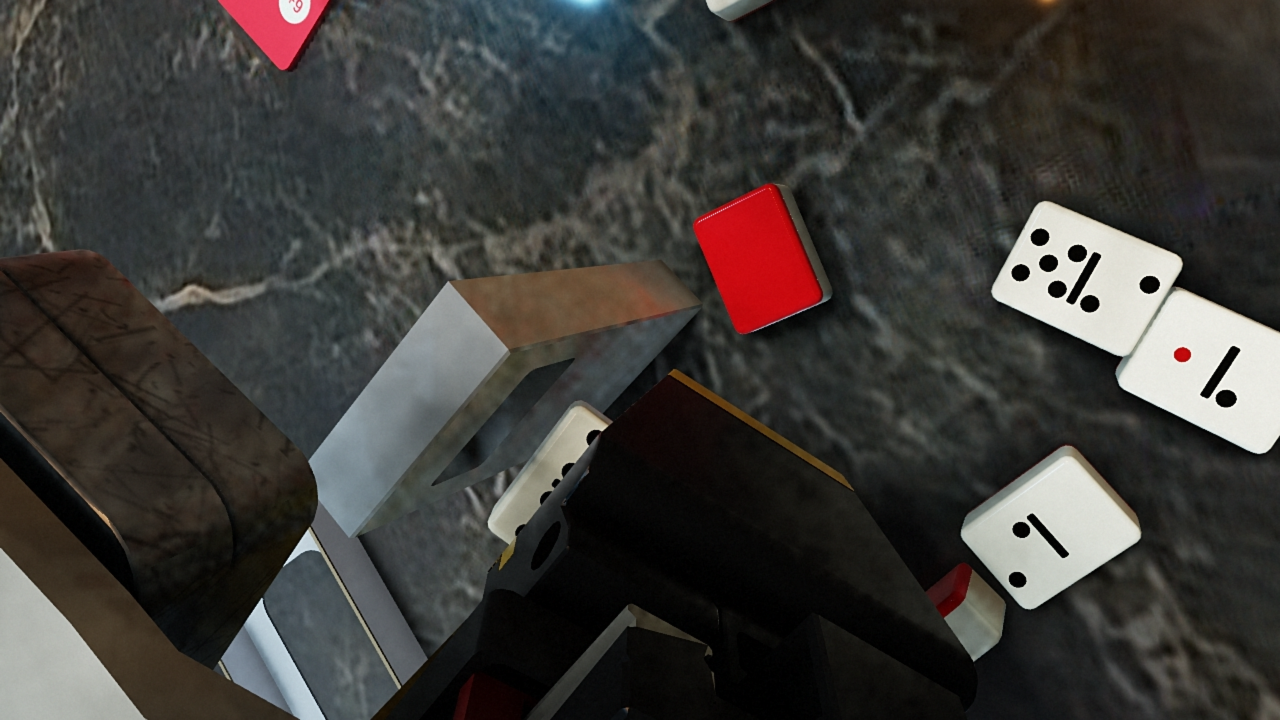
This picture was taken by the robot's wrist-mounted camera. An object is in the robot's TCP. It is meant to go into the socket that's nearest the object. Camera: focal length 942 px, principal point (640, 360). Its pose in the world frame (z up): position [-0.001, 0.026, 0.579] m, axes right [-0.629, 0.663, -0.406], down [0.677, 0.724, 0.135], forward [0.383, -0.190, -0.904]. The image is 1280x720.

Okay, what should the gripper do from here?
Swing the object's back end 12.8 degrees left and 13.6 degrees to the near side, pivoting on its leading end. Roll it 22.2 degrees counterclockwise, as seen from its back end. Then slide it straight in.
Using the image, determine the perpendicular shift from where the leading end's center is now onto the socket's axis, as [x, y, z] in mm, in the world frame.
[-0.4, 0.0, -0.3]
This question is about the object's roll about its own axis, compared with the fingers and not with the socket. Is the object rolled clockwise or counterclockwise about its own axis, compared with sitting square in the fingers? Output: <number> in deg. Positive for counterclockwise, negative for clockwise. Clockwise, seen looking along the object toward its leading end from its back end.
-22.3
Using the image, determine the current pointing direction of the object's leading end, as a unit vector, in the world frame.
[0.07, -0.95, 0.31]
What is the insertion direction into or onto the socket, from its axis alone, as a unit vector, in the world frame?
[0.00, -1.00, 0.00]
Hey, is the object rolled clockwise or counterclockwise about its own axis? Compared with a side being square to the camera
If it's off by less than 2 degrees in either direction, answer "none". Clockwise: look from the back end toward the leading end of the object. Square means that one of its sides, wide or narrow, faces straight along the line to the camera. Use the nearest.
Counterclockwise
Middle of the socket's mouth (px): (503, 421)
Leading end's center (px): (531, 458)
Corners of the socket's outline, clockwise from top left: (530, 369), (577, 356), (480, 466), (427, 488)
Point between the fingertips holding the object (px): (617, 503)
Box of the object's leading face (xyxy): [482, 395, 576, 526]
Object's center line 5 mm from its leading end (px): (552, 473)
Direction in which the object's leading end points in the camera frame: [-0.80, -0.60, -0.08]
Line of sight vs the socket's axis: 76.4 degrees
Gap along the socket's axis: 9.0 mm
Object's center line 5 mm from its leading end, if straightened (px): (548, 477)
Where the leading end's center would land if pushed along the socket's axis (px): (501, 423)
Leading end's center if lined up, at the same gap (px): (533, 456)
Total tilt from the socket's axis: 18.6 degrees
